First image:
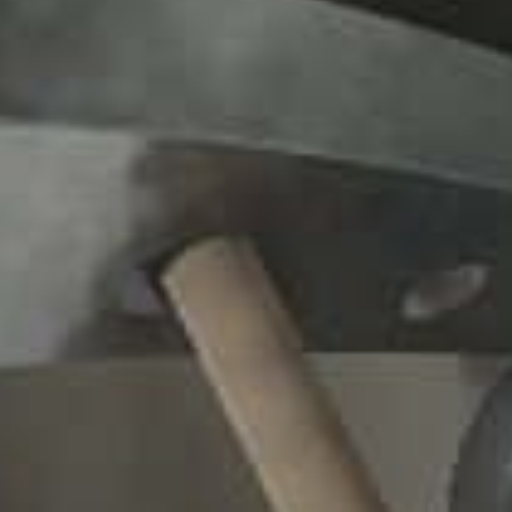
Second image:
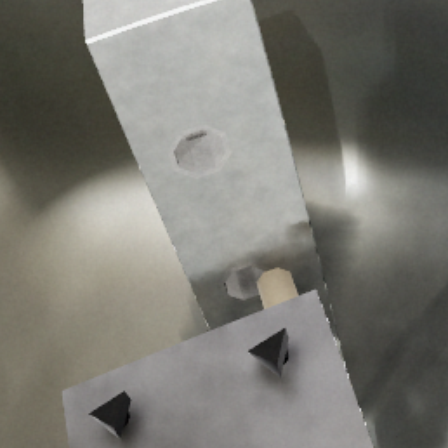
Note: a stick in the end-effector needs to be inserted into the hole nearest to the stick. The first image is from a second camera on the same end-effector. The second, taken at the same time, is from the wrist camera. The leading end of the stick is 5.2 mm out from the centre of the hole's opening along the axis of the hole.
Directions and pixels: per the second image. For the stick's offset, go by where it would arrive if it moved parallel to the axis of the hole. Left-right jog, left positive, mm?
8 mm
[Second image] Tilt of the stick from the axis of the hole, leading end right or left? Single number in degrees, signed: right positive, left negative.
0
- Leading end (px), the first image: (207, 266)
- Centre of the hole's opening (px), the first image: (170, 279)
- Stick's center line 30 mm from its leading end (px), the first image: (316, 481)
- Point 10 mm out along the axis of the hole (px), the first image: (201, 342)
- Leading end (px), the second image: (274, 282)
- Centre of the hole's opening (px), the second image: (246, 283)
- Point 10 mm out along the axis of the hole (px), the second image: (253, 306)
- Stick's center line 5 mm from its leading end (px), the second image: (278, 293)
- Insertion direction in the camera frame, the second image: [-0.20, -0.76, 0.62]
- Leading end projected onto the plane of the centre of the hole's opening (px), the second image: (271, 270)
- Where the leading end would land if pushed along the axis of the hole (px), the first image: (191, 233)
